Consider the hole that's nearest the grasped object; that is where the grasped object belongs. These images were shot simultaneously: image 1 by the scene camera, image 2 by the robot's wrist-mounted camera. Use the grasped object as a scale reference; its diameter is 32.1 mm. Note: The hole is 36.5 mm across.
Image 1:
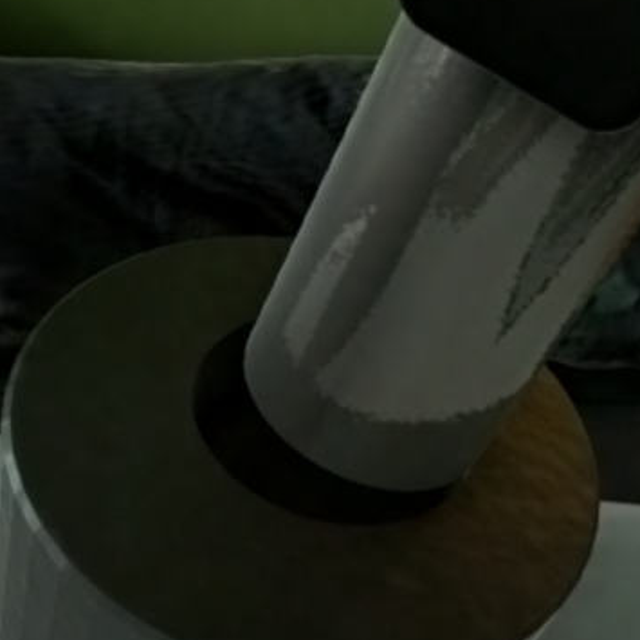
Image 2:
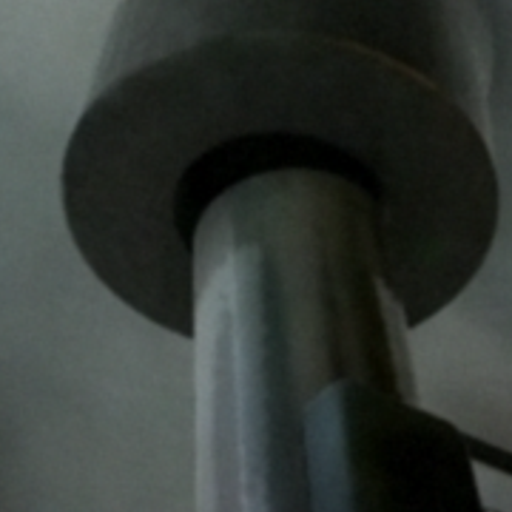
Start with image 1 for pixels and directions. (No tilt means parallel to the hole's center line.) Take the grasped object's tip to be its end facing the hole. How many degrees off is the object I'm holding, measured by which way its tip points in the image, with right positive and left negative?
-6°

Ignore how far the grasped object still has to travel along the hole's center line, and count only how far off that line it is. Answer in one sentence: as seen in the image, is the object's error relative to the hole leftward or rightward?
Its error is rightward.

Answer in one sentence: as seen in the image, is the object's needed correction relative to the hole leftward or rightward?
Its needed correction is leftward.

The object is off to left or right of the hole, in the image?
Right

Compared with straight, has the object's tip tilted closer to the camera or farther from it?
Closer to the camera.

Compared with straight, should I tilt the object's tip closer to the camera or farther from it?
Farther from the camera.
